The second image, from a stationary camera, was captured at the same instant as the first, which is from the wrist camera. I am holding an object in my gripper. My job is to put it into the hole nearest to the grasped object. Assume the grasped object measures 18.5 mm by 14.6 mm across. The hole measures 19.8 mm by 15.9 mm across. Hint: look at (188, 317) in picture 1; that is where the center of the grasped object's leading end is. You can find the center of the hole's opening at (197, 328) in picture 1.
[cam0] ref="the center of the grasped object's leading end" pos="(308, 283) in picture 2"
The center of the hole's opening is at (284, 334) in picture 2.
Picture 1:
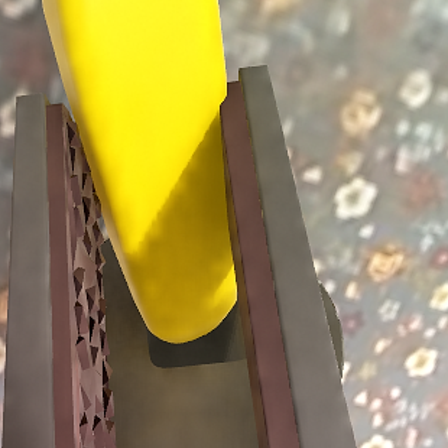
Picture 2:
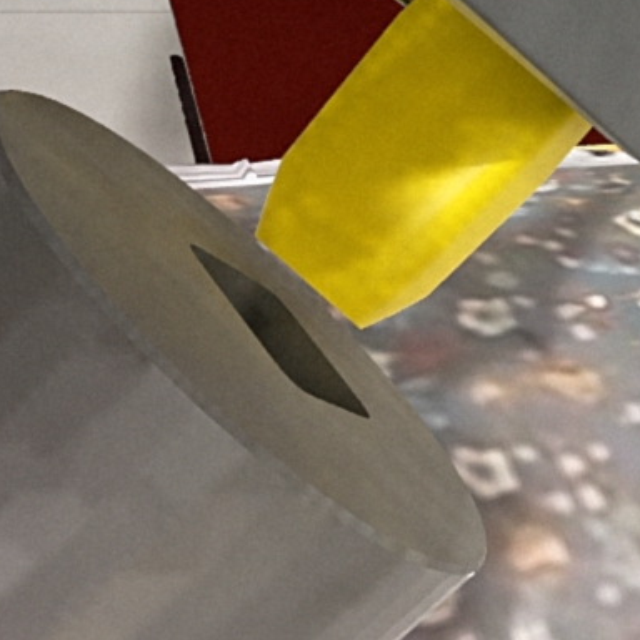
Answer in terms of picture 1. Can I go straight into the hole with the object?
No. Tilt the object's back end 9.4° right and 2.6° closer to the camera, pivoting on its leading end. Turn it 16.3° clockwise, as seen from its back end. Move the object 1.9 mm right and 0.9 mm farther from the camera. Then guide it straight in.
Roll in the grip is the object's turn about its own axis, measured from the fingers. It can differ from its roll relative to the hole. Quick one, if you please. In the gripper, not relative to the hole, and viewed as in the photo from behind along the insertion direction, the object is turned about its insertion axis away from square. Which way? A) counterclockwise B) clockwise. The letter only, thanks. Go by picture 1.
A
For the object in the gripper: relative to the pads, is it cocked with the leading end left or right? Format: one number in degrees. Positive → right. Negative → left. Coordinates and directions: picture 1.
0.3
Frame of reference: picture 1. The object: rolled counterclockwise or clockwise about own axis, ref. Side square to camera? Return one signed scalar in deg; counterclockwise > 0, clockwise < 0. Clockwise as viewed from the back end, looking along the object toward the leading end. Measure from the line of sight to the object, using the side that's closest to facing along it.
15.3
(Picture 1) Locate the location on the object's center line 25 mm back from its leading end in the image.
(171, 226)
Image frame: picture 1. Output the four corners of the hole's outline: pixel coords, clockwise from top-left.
(143, 299), (239, 290), (254, 359), (150, 370)
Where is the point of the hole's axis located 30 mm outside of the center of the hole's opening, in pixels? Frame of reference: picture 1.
(209, 230)
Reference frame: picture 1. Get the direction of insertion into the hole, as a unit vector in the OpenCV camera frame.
[-0.07, 0.58, 0.81]
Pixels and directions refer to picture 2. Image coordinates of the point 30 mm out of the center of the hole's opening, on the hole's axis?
(514, 123)
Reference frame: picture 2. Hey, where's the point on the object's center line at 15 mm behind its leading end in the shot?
(413, 172)
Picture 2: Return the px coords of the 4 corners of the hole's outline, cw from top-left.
(179, 235), (276, 293), (377, 423), (294, 388)
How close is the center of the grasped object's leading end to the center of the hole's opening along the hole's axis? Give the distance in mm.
5.0 mm
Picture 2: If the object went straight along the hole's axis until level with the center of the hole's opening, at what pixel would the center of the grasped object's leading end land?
(270, 318)
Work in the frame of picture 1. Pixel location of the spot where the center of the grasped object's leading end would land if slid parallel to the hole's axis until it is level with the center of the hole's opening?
(186, 331)
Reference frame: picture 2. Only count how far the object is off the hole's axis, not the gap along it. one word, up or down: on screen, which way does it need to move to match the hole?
down
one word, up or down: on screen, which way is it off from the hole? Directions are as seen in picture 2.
up
